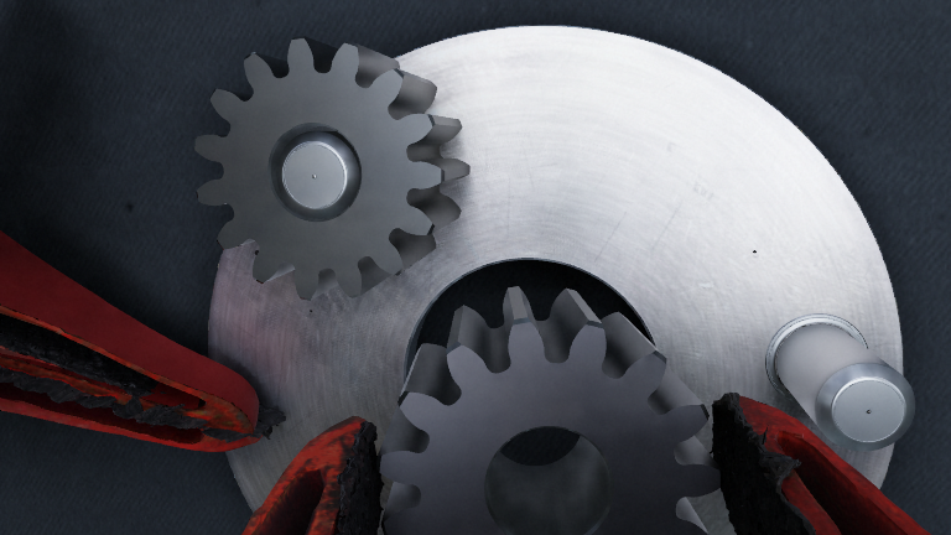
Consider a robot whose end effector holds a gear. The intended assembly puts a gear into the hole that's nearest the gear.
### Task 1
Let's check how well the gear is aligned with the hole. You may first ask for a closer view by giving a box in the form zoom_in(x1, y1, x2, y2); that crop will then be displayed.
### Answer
zoom_in(290, 35, 790, 535)
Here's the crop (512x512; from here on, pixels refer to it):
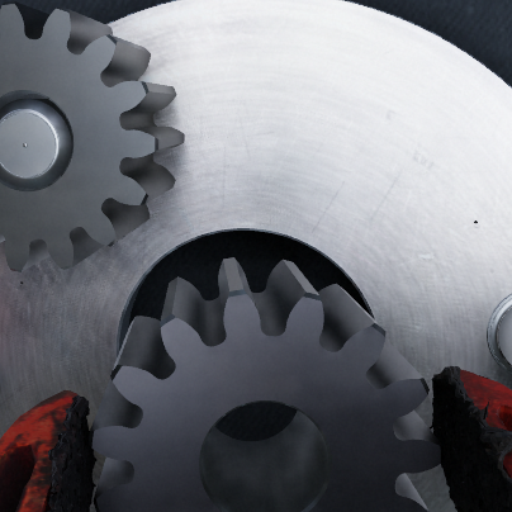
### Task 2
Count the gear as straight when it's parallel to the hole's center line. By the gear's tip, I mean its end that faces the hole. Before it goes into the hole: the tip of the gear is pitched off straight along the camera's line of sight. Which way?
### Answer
Away from the lens
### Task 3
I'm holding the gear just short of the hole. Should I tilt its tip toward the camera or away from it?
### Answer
Toward the camera.
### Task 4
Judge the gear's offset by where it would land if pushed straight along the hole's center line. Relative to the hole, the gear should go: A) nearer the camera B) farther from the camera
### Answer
B
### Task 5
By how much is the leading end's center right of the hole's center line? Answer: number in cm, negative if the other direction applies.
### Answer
0.2
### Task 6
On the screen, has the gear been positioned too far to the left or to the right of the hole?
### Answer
It has been positioned too far to the right.
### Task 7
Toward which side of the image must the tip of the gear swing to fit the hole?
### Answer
Right
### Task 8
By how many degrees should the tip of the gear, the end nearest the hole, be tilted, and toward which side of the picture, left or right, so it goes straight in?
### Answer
7.5° to the right
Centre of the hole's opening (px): [244, 359]
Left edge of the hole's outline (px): [119, 328]
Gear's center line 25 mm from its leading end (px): [265, 463]
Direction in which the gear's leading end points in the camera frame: [0.01, -0.13, 0.99]
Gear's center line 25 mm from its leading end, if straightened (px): [235, 471]
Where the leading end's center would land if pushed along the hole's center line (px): [262, 335]
